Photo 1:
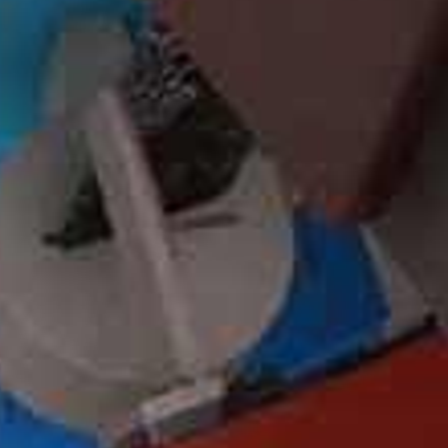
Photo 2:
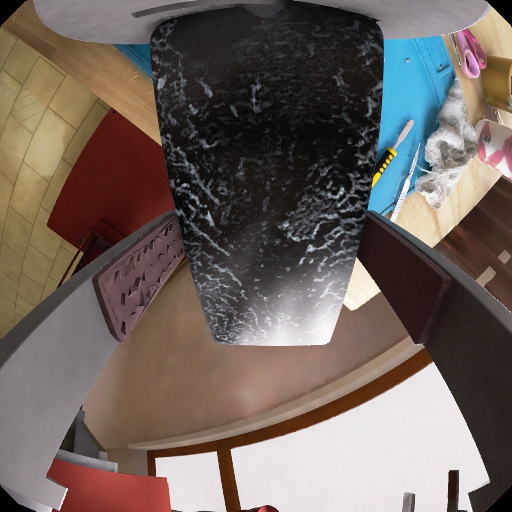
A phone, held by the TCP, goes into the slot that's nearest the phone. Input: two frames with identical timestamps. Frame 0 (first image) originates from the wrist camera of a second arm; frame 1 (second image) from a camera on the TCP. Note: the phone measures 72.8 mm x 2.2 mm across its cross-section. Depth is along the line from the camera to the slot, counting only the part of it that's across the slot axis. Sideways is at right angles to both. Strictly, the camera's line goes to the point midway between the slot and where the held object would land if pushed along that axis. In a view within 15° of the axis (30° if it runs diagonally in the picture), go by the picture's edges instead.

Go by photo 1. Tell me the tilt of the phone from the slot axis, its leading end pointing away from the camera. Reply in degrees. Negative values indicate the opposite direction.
1
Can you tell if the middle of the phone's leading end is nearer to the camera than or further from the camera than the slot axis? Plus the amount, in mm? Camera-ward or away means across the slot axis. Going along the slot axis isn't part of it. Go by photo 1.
Further, 2 mm
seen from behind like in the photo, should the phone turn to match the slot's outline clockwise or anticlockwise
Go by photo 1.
clockwise
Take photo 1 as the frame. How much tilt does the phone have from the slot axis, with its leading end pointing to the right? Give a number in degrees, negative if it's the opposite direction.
-1
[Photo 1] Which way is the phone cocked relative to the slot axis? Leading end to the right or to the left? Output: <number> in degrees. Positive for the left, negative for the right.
1
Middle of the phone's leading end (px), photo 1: (141,223)
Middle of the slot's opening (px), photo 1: (142,229)
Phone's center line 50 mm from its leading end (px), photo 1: (182,139)
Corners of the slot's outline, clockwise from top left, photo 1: (41,233), (236,212), (240,224), (43,246)
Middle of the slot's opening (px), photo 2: (265,1)
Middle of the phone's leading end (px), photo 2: (264,6)
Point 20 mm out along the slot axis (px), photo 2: (267,58)
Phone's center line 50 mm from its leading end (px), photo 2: (270,152)
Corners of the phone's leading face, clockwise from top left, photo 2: (158,21), (372,16), (369,17), (161,23)
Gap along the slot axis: 1 mm
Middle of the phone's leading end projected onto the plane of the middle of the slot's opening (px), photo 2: (264,3)
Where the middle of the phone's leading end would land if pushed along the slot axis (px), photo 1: (141,225)
